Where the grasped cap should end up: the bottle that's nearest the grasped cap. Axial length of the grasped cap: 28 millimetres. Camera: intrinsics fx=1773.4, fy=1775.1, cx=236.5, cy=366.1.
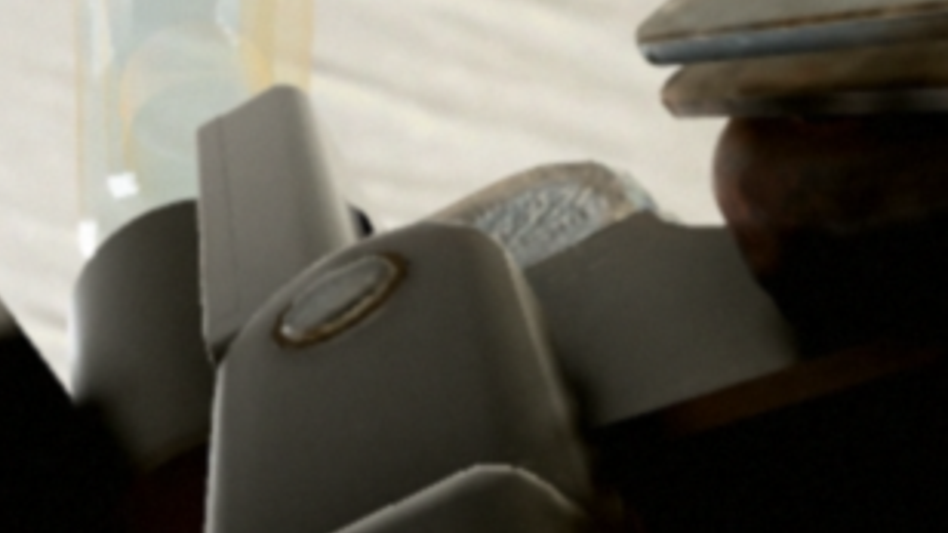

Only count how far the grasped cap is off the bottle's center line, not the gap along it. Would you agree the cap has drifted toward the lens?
No
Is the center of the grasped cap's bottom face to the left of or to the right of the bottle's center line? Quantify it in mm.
left, 1.5 mm
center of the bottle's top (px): (204, 153)
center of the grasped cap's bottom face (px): (207, 323)
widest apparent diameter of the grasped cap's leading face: 280 px
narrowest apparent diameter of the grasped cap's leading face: 239 px
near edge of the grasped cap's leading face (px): (190, 198)
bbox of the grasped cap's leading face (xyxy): [68, 197, 345, 438]
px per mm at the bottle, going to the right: 13.0
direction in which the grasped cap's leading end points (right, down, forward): [-0.11, -0.53, 0.84]
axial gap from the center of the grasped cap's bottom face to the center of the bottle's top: 19.5 mm
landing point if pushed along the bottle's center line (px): (191, 195)
